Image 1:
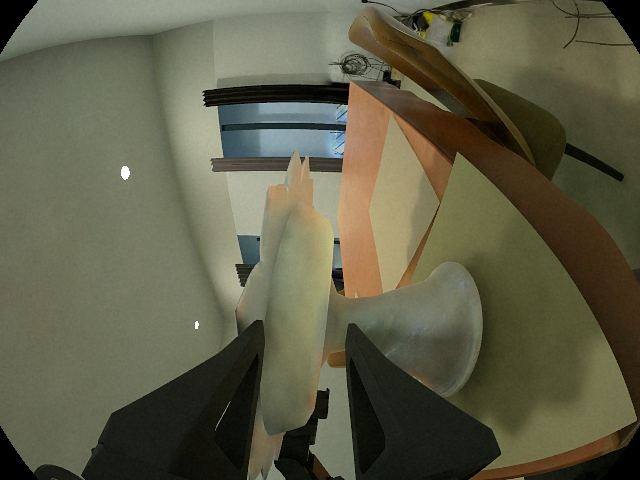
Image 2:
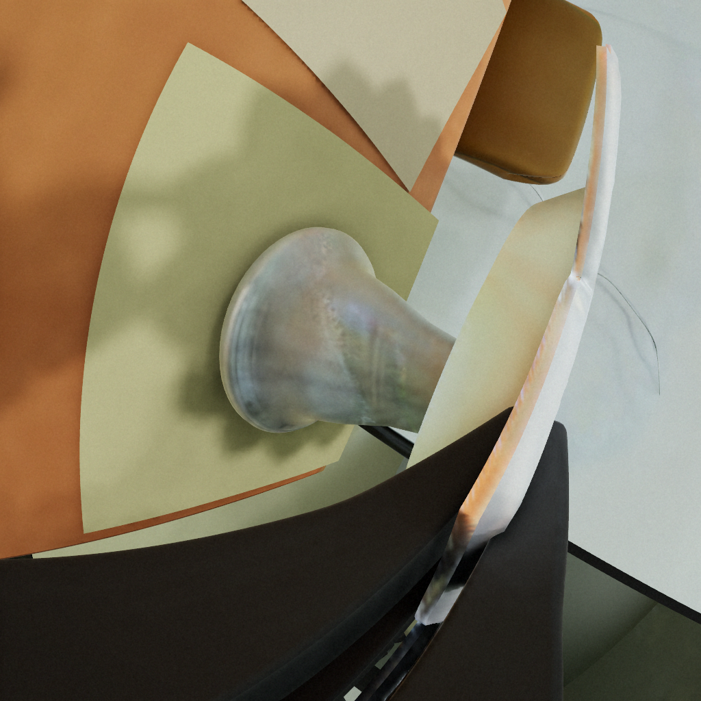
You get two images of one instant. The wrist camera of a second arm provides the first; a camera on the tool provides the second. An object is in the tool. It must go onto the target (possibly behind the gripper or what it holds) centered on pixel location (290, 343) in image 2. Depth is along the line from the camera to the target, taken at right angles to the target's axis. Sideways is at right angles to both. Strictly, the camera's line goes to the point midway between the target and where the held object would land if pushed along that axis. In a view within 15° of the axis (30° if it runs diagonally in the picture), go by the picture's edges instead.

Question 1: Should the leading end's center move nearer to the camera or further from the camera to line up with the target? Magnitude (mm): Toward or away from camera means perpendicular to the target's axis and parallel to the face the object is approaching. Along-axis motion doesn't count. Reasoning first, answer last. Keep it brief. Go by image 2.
Image 2: leading end at [307, 333], target at [290, 343]
Image 1: leading end at [445, 329], target at [459, 338]
Let g be the gap along the axis, d the offset away from image 2's camera, and s the offset downward in image 2
s ≈ -12.2 mm
In image 2 it looks 5.9 mm out along the axis: 0.76 g + 0.64 d + 0.02 s = 5.9
In image 1 it looks 14.1 mm out along the axis: 0.84 g - 0.54 d - 0.07 s = 14.1
Solving: g = 12.4 mm, d = -5.2 mm
=> 5.2 mm further
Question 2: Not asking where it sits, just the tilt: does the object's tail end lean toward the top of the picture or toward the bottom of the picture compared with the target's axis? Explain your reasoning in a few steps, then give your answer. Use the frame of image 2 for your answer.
Leading end at [307, 333]
50 mm back along its center line: [367, 357]
If it were straight, that would be at [364, 366]
The difference has a component of 9.4 px toward the top of the picture
At about 1.68 px/mm, that's 9.4 / 1.68 = 5.6 mm
Its tail end leans asin(5.6 / 50) = 6° that way, so its leading end points toward the bottom of the picture
=> up
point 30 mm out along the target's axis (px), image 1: [434, 341]
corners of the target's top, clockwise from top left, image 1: [456, 150], [637, 421], [428, 474], [397, 307]
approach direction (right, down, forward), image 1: [1.00, 0.03, 0.04]
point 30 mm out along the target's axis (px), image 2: [320, 362]
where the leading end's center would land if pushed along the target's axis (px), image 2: [295, 326]
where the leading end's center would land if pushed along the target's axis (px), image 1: [455, 328]
